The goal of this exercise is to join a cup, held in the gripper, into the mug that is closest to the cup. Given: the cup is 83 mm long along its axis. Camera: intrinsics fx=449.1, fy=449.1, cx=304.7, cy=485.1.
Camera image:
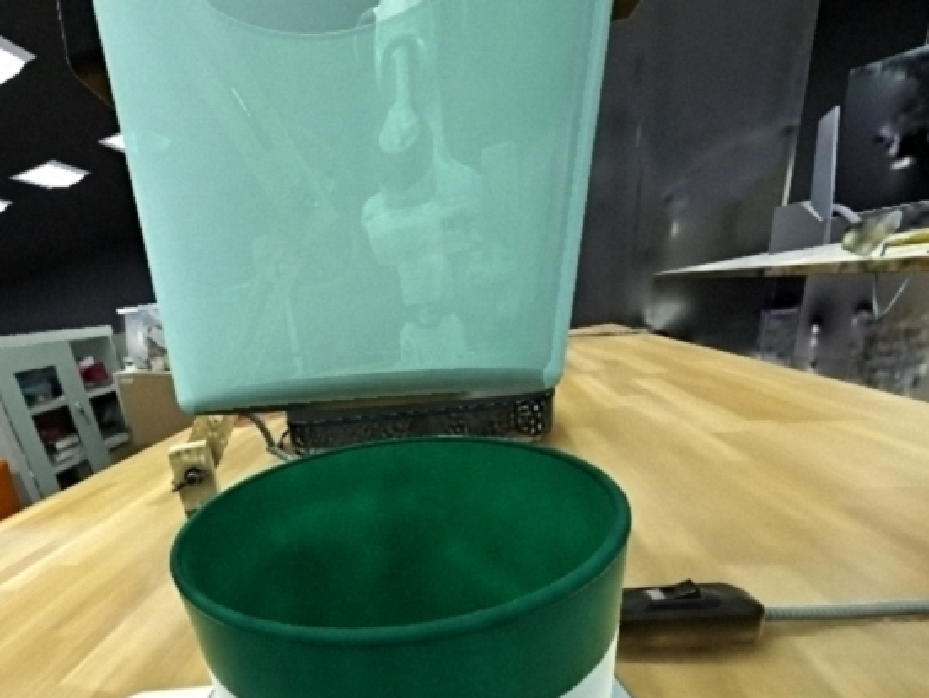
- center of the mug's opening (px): [376, 497]
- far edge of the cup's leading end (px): [358, 408]
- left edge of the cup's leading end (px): [193, 416]
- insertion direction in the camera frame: [0.19, 0.92, 0.34]
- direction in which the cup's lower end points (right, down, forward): [0.06, 0.99, 0.14]
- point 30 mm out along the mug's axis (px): [351, 322]
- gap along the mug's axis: 16.9 mm
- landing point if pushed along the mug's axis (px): [373, 497]
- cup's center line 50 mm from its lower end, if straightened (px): [304, 27]
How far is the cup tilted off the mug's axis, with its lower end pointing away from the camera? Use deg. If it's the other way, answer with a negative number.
-12.5
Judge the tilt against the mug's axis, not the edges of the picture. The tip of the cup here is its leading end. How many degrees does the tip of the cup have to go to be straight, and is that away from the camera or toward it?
12.5°, away from the camera
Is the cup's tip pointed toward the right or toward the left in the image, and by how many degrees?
Toward the left, 5.9°
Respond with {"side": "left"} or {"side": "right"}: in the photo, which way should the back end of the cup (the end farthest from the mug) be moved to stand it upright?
{"side": "left"}
